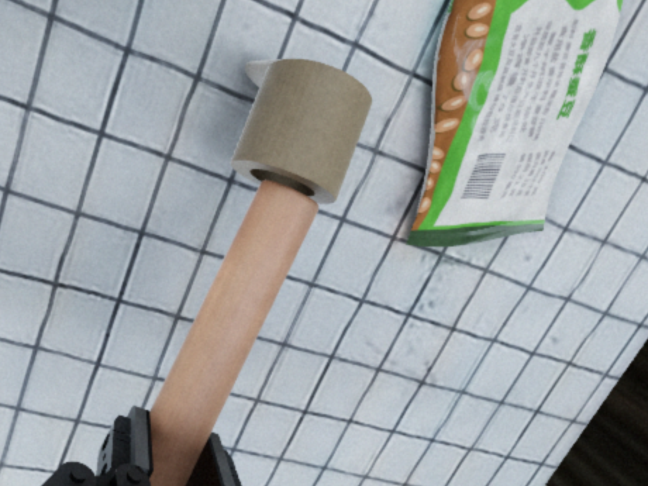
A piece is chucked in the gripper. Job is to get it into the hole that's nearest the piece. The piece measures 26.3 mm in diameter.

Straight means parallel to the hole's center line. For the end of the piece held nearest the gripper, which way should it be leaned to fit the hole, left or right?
right
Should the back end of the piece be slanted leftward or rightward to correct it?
It should be slanted rightward.
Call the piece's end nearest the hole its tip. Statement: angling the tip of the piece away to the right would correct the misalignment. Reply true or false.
false
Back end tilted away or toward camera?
away
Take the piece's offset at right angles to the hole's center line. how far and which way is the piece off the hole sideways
5 mm right
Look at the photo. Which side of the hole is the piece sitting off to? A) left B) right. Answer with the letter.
B
